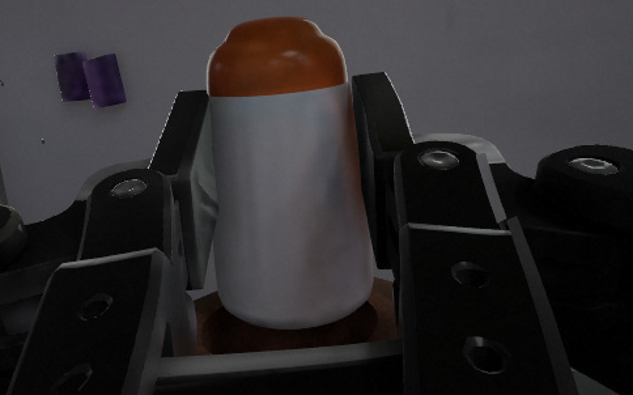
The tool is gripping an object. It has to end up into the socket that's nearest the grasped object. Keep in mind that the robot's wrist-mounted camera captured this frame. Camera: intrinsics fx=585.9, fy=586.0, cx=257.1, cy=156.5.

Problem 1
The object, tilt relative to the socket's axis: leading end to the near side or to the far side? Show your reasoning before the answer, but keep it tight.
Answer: If it were straight, the object would be seen about 67° from end-on
It's seen about 64° from end-on
Its rear end leans 67 - 64 = 3° to the near side, so its leading end points to the far side
Final answer: far side

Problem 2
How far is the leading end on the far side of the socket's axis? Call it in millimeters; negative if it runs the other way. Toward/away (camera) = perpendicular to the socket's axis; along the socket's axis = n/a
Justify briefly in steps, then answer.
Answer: Leading end at (296, 297), socket at (288, 321)
Gap along the axis ≈ 3.3 mm
Pushed straight in, it lands at (297, 311)
Its miss has a component of 9.1 px to the far side
Scale that way ≈ 1.98 px/mm
Offset = 9.1 / 1.98 = 4.6 mm
Final answer: 4.6

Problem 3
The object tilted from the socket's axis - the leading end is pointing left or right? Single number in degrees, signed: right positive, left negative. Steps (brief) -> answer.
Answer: Leading end at (296, 297)
50 mm back along its center line: (275, 70)
If it were straight, that would be at (271, 70)
The difference has a component of 4.3 px right
At about 4.87 px/mm, that's 4.3 / 4.87 = 0.9 mm
Its rear end leans asin(0.9 / 50) = 1° that way, so its leading end points left
Final answer: -1

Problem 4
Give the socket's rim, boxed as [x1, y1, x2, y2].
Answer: [200, 286, 377, 368]

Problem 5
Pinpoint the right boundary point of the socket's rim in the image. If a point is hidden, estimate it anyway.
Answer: (376, 312)

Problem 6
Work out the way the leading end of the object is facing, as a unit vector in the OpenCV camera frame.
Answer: [0.10, 0.97, 0.21]

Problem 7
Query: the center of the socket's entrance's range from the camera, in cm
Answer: 13.1 cm
